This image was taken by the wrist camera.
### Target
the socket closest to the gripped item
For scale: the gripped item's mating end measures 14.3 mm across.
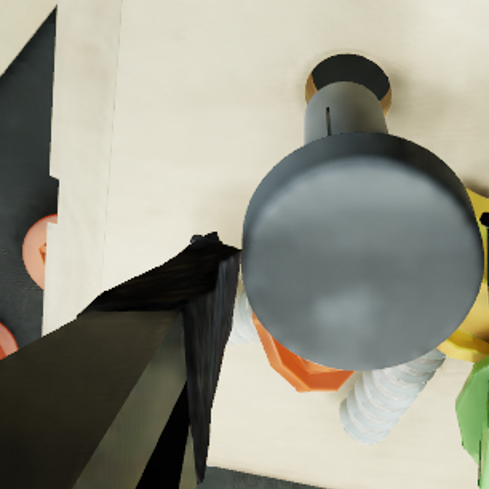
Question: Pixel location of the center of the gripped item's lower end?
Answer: (343, 118)
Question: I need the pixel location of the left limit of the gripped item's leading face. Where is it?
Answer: (304, 112)
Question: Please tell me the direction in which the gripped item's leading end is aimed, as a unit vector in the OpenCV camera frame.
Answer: [-0.01, -0.41, 0.91]
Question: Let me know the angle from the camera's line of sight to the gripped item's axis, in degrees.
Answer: 22
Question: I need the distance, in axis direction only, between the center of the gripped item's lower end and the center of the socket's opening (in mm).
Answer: 11.3
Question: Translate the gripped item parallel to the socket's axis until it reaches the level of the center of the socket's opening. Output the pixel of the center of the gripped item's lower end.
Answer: (348, 94)
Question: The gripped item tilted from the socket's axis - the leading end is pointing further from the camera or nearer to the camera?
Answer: further
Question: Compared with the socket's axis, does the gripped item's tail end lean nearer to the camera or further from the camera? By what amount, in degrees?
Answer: 3° nearer
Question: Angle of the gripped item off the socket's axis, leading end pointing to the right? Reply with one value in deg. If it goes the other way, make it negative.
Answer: -7
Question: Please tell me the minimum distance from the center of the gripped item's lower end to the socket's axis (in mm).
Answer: 0.1
